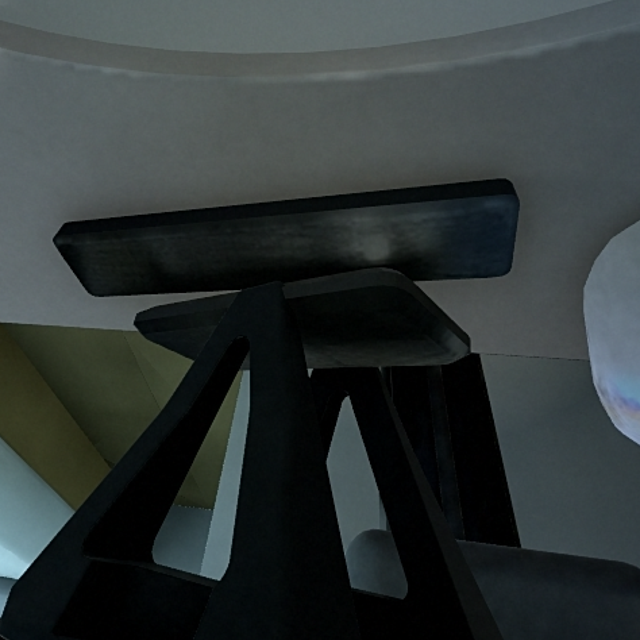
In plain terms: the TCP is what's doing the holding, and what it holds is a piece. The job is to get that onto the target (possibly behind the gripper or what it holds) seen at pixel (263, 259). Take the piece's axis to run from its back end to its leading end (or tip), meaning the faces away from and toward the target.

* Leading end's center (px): (283, 317)
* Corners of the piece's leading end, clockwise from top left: (139, 306), (396, 259), (468, 330), (222, 348)
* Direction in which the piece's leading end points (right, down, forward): [0.19, -0.85, 0.50]
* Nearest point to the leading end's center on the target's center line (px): (254, 300)

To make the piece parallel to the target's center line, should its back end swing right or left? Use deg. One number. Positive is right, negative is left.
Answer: 1

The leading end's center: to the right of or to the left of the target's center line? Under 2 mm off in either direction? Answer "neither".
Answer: Right

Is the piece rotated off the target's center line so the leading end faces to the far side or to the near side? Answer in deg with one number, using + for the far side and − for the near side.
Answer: -18

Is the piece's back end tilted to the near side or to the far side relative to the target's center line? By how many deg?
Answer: Far side, 18°

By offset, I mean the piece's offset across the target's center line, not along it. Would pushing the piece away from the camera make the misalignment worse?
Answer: Yes

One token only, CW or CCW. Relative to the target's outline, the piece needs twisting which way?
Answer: CW

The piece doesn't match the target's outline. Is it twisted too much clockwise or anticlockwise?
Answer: anticlockwise
